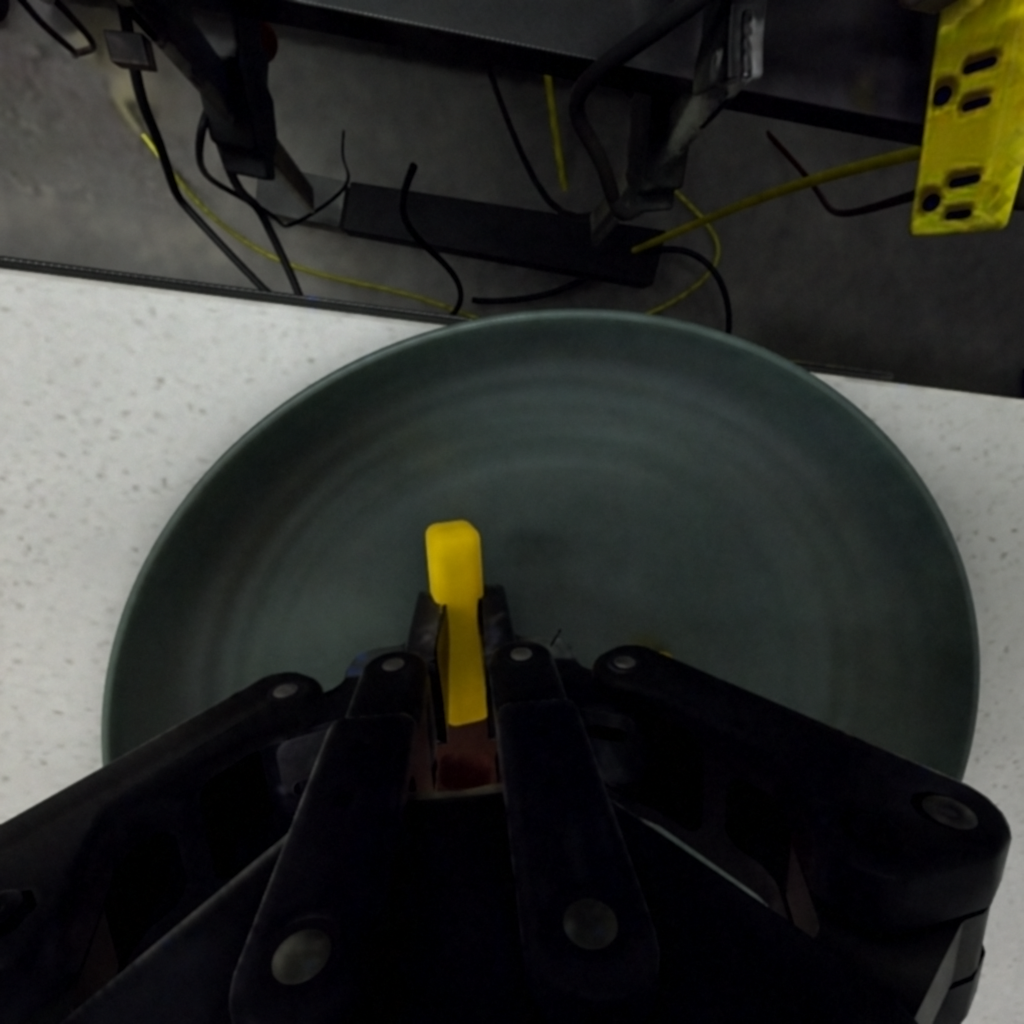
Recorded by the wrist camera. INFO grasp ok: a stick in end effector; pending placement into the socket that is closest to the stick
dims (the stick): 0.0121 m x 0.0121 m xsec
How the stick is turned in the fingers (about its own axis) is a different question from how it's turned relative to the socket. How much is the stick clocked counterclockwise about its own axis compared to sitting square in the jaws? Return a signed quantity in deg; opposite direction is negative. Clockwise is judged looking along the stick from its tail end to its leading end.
13
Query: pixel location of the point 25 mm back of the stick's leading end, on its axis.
(459, 629)
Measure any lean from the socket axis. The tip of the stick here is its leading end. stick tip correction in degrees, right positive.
-6
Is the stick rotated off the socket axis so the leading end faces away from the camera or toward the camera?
away
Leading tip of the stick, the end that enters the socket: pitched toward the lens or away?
Away
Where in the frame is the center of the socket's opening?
(465, 770)
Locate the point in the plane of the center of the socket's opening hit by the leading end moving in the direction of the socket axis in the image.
(463, 757)
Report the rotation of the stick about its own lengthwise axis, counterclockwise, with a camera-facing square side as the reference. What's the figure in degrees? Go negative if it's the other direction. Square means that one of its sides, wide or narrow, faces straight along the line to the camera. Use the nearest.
11
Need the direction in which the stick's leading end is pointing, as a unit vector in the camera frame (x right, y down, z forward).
[0.04, 0.96, 0.26]
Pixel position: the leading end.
(465, 714)
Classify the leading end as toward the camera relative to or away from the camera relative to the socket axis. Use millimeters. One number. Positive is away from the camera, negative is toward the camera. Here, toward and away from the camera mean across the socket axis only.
5
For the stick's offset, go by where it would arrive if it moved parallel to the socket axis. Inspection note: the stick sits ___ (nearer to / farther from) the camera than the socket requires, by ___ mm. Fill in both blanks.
Farther from, 5 mm
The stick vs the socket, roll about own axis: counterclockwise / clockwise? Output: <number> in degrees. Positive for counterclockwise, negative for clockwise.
13
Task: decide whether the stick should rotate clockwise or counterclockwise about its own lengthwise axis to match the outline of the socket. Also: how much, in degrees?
clockwise, 13 deg
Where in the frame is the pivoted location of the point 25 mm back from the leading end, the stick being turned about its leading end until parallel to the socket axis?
(469, 627)
